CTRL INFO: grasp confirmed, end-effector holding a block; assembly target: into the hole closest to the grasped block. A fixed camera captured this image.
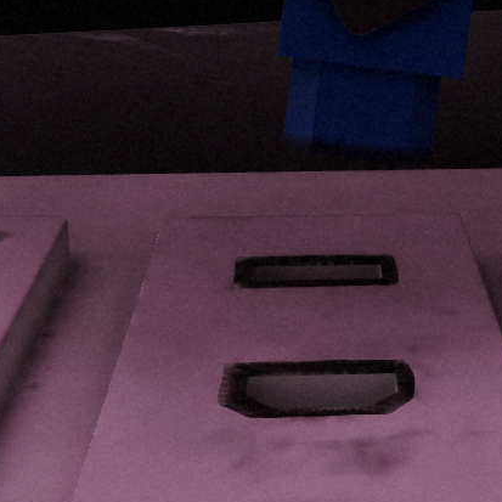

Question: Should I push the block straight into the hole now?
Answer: No. Swing the block's top 8° to the left and 7° toward the viewer, pivoting on its leading end. Move the block 4 mm to the left and 6 mm toward the viewer. Then push it straight in.
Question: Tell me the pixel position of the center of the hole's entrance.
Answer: (322, 388)
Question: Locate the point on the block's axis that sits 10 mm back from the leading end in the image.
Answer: (366, 68)
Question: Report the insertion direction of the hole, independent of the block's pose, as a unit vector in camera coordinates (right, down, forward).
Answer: [0.00, 0.96, 0.27]
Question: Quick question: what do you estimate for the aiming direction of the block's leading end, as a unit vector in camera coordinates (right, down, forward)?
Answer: [-0.13, 0.98, 0.15]
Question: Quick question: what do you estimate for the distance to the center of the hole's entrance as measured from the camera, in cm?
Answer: 15.3 cm
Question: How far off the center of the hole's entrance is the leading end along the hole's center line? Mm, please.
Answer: 28 mm
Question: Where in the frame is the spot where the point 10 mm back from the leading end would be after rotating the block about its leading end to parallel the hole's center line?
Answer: (355, 69)
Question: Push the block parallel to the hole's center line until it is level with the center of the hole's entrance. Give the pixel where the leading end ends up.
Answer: (356, 364)
